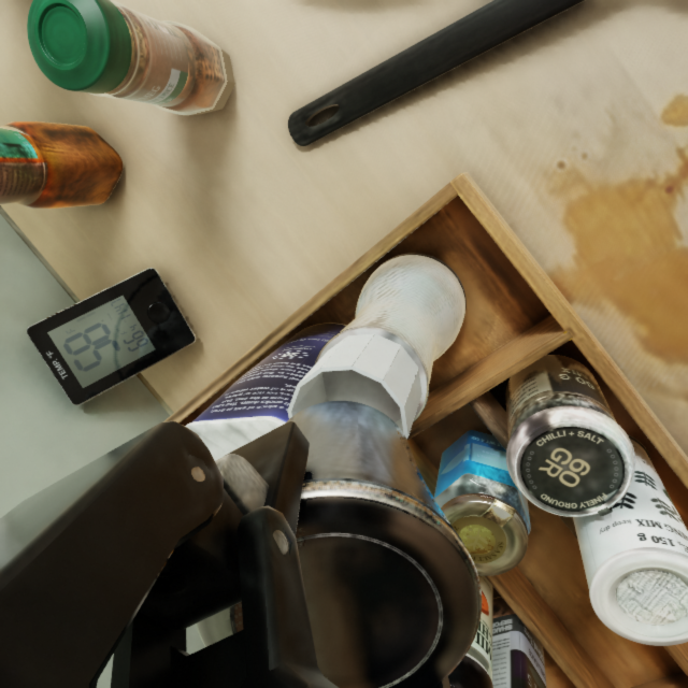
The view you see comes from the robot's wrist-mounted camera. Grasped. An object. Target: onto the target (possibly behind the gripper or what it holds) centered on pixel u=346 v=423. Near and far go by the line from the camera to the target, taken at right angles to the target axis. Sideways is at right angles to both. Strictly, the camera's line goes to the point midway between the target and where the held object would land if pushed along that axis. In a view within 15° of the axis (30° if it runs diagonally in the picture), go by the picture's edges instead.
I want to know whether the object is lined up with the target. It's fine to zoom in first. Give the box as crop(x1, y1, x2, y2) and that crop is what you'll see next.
crop(130, 288, 530, 688)
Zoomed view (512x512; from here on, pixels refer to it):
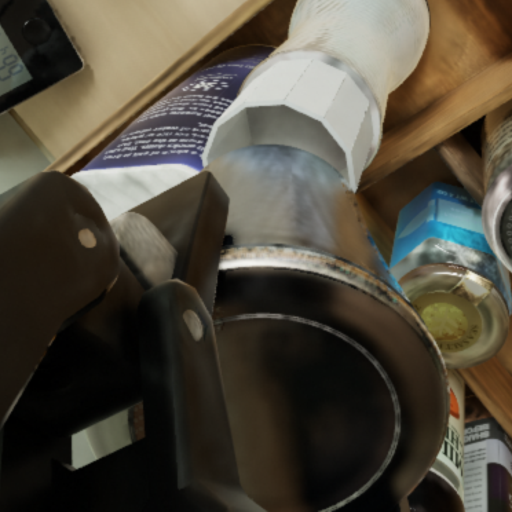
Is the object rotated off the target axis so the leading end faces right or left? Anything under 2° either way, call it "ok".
left
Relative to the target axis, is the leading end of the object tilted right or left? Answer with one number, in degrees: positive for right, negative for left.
-13
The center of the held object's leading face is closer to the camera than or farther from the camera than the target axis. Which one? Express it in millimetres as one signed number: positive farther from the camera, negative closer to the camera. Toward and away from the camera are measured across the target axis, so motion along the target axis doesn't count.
+11
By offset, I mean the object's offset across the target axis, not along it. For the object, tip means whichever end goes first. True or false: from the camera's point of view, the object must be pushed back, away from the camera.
False
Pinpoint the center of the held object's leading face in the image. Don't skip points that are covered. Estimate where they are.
(269, 226)
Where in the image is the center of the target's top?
(276, 173)
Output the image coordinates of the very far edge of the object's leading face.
(233, 296)
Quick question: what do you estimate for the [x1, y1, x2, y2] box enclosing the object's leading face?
[178, 143, 361, 302]
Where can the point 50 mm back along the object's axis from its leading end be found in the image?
(265, 373)
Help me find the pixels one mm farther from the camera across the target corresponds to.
3.3
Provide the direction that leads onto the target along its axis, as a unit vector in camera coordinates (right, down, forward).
[0.26, -0.31, 0.91]
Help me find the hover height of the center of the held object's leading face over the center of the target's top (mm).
6 mm
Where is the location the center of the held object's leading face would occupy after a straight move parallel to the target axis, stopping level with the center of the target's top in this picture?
(276, 214)
